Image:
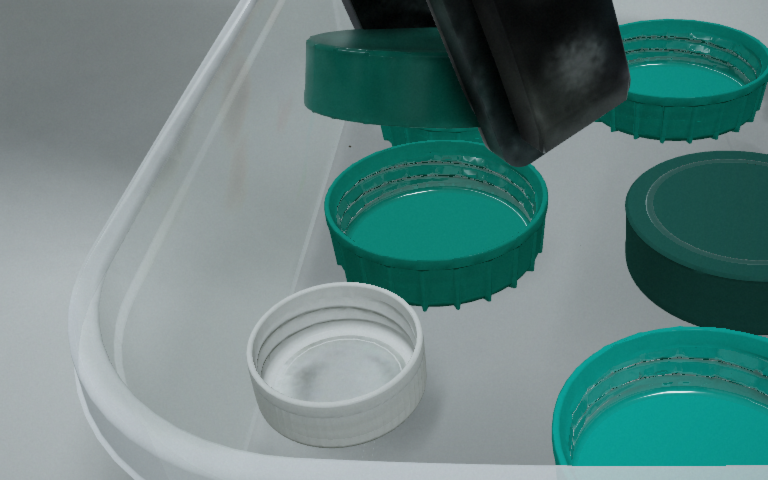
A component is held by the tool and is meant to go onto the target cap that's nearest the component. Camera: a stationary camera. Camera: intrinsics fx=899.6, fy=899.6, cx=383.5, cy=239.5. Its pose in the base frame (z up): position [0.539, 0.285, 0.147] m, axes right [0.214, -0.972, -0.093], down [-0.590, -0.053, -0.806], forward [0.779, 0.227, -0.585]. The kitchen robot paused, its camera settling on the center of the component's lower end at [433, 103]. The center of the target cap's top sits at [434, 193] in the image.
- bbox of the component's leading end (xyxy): [304, 84, 563, 128]
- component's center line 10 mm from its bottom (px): [434, 41]
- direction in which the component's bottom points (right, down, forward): [-0.01, 0.95, 0.31]
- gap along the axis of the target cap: 22.3 mm
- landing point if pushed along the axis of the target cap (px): [440, 216]
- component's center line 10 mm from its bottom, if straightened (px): [429, 46]

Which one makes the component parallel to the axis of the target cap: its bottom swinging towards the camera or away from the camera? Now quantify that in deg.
18° away

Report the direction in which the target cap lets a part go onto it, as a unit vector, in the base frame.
[0.00, 0.00, -1.00]

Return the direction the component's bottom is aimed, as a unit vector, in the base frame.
[-0.32, 0.03, -0.95]

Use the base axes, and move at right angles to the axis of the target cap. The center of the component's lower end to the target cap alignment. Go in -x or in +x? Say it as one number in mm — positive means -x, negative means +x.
-7.4

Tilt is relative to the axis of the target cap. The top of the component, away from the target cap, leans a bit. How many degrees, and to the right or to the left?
5° to the right

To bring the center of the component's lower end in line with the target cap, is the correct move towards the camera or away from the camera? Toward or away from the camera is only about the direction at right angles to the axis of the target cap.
away
